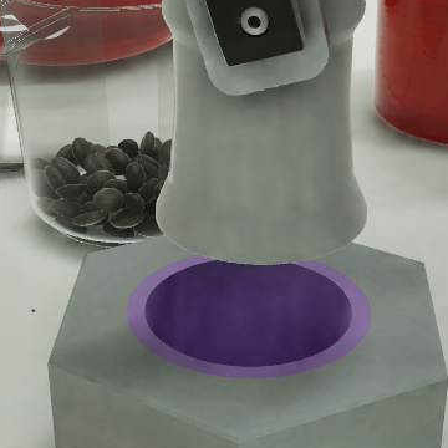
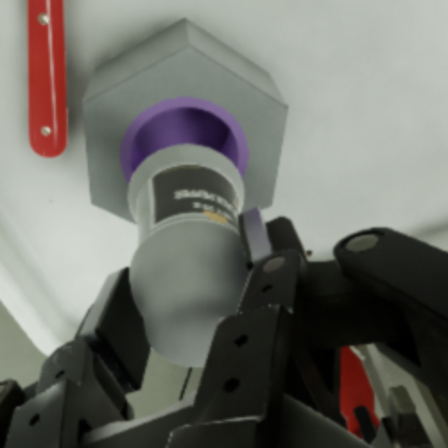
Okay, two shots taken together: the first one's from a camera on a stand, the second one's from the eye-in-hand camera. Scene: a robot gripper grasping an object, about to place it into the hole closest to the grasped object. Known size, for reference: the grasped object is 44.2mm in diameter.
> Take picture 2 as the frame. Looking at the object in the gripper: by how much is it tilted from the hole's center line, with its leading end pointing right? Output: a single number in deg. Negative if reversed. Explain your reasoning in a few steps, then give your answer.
Leading end at (186,195)
50 mm back along its center line: (194,284)
If it were straight, that would be at (193,284)
The difference has a component of 1.2 px right
At about 3.35 px/mm, that's 1.2 / 3.35 = 0.4 mm
Its rear end leans asin(0.4 / 50) = 0° that way
Answer: 0
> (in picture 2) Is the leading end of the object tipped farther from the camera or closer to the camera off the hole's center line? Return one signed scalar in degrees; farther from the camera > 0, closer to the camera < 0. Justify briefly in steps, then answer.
If it were straight, the object would be seen about 32° from end-on
It's seen about 32° from end-on
Its rear end leans 32 - 32 = 0°
Answer: 0
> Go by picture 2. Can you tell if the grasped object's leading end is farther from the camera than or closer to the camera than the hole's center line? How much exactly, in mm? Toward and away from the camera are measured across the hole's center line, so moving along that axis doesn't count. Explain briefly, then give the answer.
Picture 2: leading end at (186,195), hole at (184,158)
Picture 1: leading end at (260,216), hole at (247,307)
Let g be the gap along the axis, d the offset away from picture 2's camera, and s the offset to the right in picture 2
s ≈ -0.5 mm
In picture 2 it looks 13.9 mm out along the axis: 0.47 g + 0.88 d = 13.9
In picture 1 it looks 19.4 mm out along the axis: 0.85 g - 0.23 d + 0.47 s = 19.4
Solving: g = 23.9 mm, d = 3.0 mm
Answer: farther, 3.0 mm
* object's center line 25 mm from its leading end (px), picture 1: (261,104)
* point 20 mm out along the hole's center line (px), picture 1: (248,228)
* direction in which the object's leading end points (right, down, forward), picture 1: [0.04, 0.89, 0.46]
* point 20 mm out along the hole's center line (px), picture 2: (186,183)
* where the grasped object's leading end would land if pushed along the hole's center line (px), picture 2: (183,165)
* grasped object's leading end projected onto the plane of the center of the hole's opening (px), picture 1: (259,312)
